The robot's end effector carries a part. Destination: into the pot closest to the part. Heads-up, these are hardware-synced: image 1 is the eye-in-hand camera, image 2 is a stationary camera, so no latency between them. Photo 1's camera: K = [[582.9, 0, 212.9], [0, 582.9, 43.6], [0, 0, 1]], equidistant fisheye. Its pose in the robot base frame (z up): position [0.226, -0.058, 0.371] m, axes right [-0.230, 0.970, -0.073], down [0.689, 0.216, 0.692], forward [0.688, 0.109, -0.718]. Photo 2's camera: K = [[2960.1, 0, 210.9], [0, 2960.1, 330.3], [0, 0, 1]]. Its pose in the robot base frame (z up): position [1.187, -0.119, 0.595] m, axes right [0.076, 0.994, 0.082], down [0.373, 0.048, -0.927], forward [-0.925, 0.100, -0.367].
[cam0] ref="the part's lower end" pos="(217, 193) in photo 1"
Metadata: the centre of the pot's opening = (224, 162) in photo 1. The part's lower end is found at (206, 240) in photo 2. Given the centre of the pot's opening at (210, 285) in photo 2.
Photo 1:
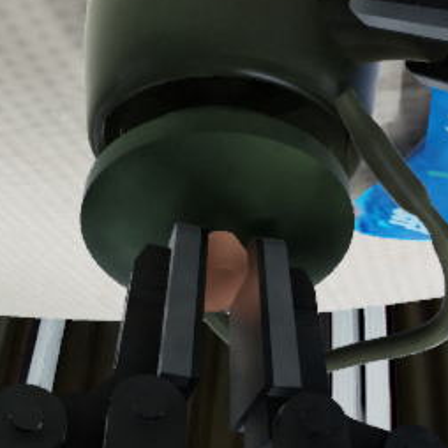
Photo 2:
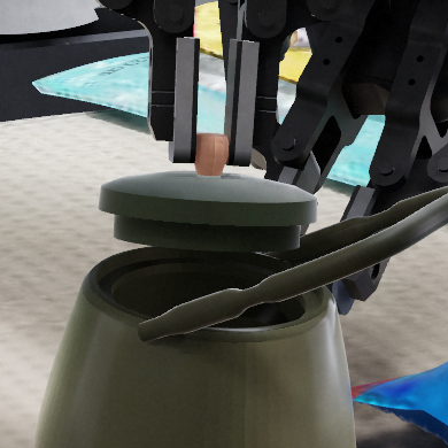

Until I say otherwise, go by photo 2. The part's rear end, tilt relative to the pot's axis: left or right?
left
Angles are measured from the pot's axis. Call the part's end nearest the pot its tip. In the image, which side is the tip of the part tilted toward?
Right
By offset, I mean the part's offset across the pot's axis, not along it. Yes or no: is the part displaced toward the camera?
No
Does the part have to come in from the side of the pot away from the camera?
Yes
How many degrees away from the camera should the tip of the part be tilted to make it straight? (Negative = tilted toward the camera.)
14°
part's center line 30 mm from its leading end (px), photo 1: (215, 289)
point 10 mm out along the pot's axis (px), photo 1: (222, 192)
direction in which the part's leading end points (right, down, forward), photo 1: [0.02, -0.50, 0.86]
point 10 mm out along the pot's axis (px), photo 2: (212, 254)
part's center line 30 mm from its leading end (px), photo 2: (211, 141)
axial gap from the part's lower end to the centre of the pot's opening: 12.9 mm
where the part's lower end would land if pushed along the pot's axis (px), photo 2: (202, 280)
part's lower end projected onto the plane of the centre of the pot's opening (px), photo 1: (221, 153)
